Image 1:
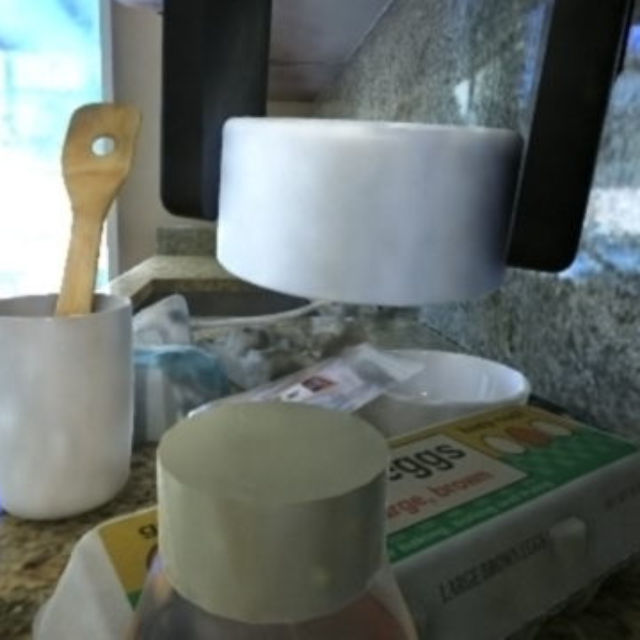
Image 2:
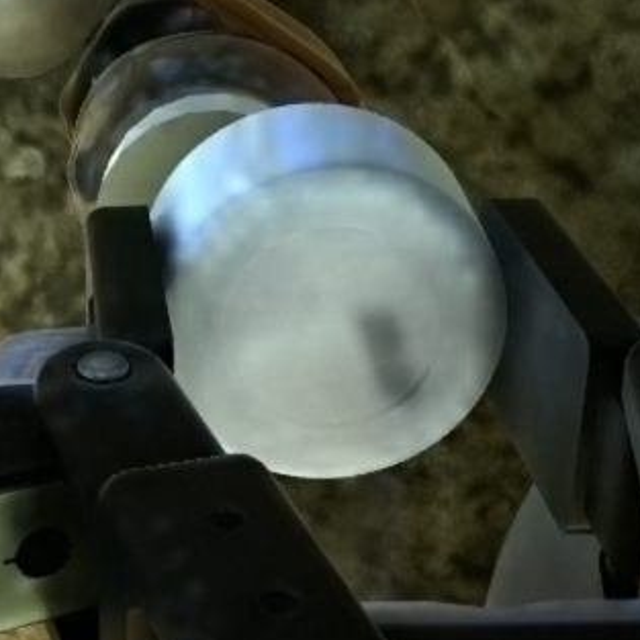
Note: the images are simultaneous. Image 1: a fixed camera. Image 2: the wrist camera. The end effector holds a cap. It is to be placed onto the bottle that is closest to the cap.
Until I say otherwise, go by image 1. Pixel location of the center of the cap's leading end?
[357, 258]

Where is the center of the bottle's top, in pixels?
[273, 440]

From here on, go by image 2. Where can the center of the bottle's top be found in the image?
[213, 230]

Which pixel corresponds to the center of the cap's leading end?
[306, 259]

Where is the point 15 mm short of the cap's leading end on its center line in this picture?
[326, 314]

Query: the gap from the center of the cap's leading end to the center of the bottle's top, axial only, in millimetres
28.7 mm

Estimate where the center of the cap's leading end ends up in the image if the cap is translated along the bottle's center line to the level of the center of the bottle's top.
[294, 207]

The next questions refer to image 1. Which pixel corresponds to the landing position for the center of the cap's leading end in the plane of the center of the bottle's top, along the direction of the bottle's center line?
[351, 443]

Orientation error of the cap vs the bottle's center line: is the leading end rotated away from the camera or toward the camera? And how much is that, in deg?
Away, 10°

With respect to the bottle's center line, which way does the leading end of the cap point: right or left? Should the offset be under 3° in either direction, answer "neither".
neither

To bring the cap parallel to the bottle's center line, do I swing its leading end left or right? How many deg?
Right, 2°

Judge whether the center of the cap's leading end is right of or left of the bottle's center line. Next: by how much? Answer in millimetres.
Right, 12.1 mm

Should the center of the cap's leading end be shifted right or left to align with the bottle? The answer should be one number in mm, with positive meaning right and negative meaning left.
-12.1

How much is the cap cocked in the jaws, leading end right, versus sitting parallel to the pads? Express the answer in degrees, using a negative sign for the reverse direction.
1

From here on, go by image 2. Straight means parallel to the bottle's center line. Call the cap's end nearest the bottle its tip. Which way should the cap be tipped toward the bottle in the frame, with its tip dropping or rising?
dropping

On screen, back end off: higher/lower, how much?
Lower, 9°
